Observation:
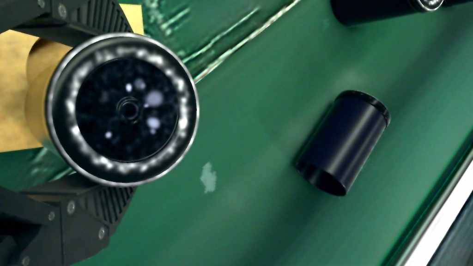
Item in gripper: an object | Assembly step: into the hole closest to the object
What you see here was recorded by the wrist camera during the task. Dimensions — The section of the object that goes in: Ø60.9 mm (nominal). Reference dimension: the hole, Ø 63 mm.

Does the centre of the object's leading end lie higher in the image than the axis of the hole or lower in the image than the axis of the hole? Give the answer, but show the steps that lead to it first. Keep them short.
Leading end at [79, 109], hole at [82, 74]
Gap along the axis ≈ 6.9 mm
Pushed straight in, it lands at [77, 109]
Its miss has a component of 35.3 px down in the image
Scale that way ≈ 1.57 px/mm
Offset = 35.3 / 1.57 = 22.5 mm
Answer: lower
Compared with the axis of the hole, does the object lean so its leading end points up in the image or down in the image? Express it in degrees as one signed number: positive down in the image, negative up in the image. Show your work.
Leading end at [79, 109]
50 mm back along its center line: [101, 109]
If it were straight, that would be at [99, 111]
The difference has a component of 1.1 px up in the image
At about 1.95 px/mm, that's 1.1 / 1.95 = 0.6 mm
Its back end leans asin(0.6 / 50) = 1° that way, so its leading end points down in the image
Answer: +1
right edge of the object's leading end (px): [128, 108]
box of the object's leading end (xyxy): [24, 60, 128, 157]
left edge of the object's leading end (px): [24, 110]
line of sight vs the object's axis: 11°
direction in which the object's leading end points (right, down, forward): [-0.57, -0.06, 0.82]
